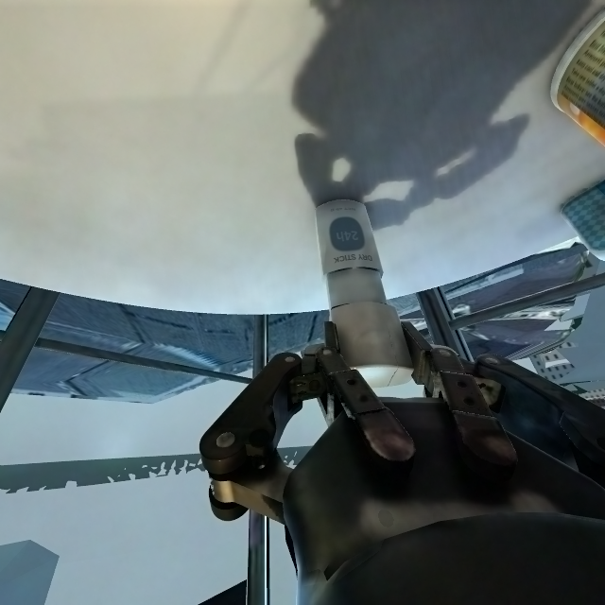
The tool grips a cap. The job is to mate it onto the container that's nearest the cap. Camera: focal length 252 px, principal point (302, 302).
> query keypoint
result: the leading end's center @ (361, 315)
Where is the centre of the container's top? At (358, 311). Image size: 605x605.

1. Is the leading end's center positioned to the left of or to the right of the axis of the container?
right
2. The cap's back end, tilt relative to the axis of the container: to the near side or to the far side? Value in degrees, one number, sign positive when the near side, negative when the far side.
+12
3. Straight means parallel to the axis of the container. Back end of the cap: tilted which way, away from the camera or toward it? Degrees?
Toward the camera, 12°
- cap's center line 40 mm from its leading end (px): (371, 369)
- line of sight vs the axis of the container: 64 degrees
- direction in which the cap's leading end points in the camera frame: [0.01, -0.75, 0.66]
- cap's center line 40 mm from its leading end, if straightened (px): (373, 374)
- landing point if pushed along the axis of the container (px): (360, 310)
